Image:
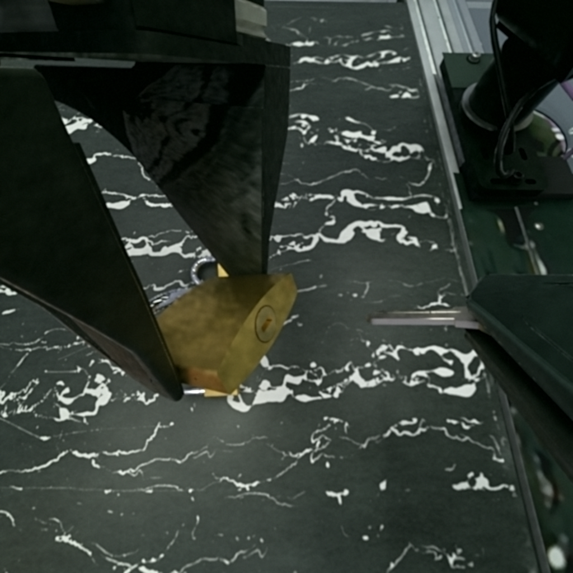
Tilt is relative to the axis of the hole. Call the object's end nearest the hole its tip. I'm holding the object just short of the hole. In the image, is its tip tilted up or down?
Down
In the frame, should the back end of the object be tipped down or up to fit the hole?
down
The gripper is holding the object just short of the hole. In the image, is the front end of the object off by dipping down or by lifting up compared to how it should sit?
down
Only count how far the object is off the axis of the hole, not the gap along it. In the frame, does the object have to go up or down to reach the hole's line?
It has to go down in the frame.
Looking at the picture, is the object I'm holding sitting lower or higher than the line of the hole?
higher
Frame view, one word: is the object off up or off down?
up
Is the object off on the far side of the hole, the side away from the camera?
Yes
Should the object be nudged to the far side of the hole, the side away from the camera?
No
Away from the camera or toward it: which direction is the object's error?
Away from the camera.
